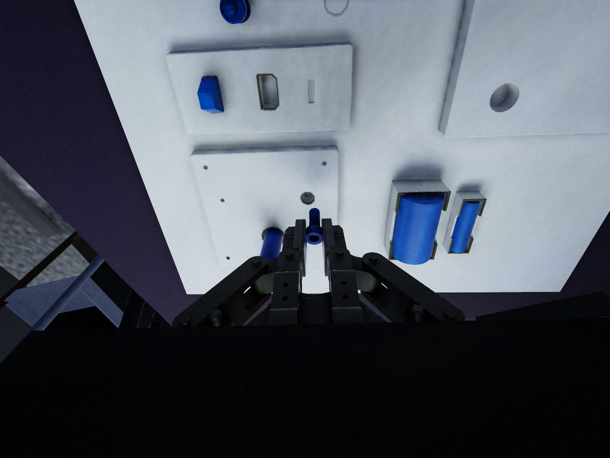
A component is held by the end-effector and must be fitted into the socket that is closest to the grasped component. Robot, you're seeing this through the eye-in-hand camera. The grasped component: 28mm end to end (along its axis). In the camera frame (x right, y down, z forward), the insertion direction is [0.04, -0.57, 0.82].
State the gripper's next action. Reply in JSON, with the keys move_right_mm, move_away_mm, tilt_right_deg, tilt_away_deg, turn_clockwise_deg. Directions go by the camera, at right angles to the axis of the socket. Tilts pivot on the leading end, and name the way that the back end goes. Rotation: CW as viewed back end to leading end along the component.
{"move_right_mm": -5.5, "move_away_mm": 0.4, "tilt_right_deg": -1, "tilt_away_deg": -10, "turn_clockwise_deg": 0}

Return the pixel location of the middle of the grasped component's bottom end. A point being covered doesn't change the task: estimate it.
[314, 211]

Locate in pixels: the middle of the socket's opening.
[307, 198]

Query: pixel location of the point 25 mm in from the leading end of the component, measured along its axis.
[314, 235]

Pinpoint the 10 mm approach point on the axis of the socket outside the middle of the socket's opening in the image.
[307, 204]

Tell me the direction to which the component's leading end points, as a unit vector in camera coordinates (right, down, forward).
[0.03, -0.70, 0.71]

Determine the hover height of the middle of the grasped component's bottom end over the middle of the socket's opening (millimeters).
20.0 mm

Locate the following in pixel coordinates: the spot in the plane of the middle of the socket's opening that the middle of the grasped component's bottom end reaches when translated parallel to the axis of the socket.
[314, 198]

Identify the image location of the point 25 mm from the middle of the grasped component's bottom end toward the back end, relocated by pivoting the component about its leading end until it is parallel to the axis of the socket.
[314, 230]
